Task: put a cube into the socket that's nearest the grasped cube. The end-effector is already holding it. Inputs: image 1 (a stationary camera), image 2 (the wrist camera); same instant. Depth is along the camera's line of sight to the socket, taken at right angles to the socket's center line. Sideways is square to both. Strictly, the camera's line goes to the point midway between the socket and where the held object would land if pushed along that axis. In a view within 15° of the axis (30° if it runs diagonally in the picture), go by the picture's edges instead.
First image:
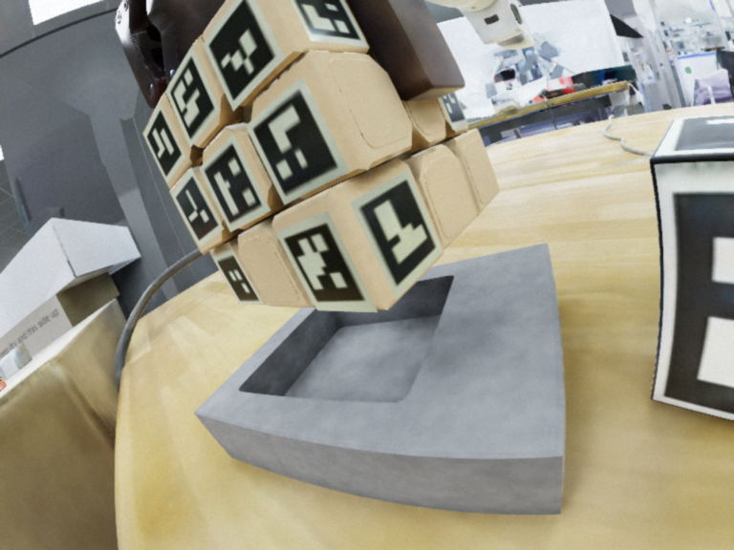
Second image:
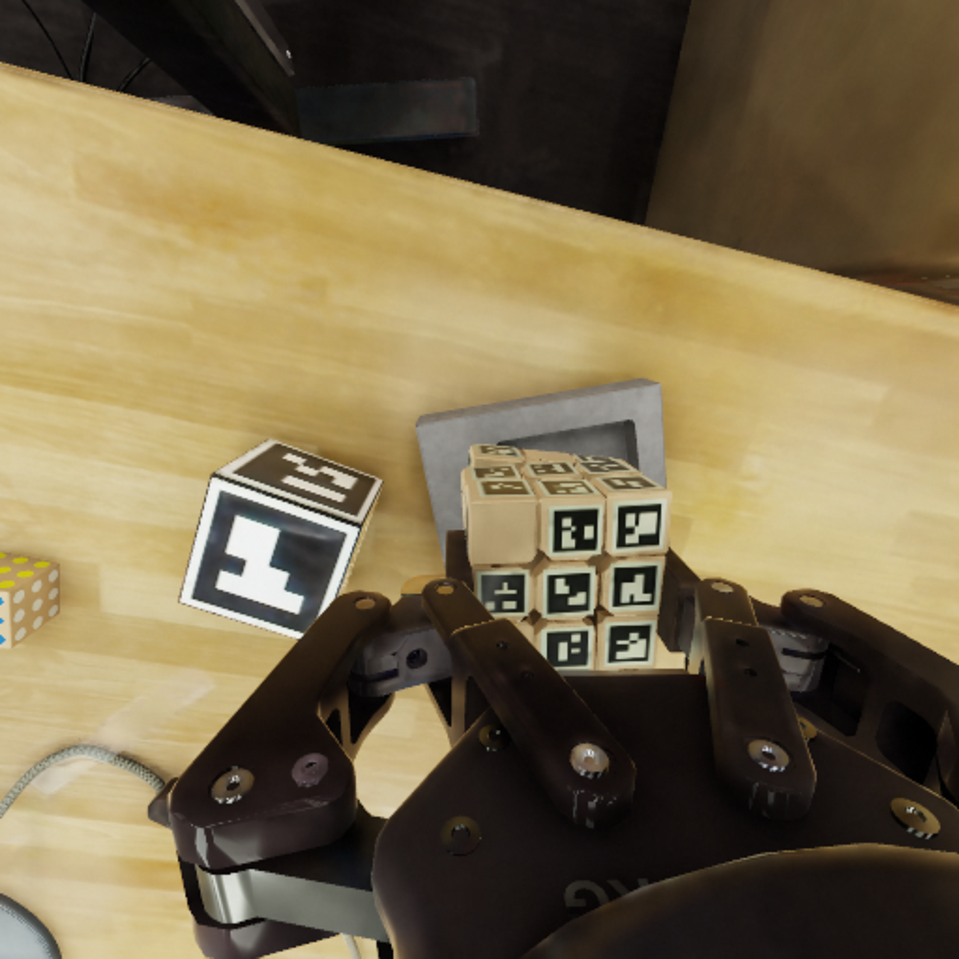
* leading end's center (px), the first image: x=369, y=249
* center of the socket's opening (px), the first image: x=350, y=332
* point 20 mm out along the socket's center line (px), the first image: x=324, y=277
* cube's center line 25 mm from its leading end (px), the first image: x=329, y=158
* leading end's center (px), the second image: x=535, y=520
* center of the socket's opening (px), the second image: x=572, y=496
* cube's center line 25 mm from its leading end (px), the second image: x=546, y=546
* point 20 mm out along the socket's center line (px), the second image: x=583, y=512
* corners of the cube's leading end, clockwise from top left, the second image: x=470, y=442, x=620, y=457, x=594, y=589, x=455, y=579
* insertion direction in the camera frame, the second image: [-0.04, -0.30, 0.95]
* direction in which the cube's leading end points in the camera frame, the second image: [-0.04, -0.29, 0.96]
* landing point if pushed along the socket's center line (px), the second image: x=526, y=497
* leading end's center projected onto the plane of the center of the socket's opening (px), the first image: x=404, y=331

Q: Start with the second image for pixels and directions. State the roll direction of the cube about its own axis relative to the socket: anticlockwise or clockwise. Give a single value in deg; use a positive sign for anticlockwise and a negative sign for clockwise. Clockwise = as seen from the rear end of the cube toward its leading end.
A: -15

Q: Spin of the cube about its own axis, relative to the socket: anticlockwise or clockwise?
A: clockwise

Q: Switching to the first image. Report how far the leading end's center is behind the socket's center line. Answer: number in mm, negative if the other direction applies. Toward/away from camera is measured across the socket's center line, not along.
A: -14
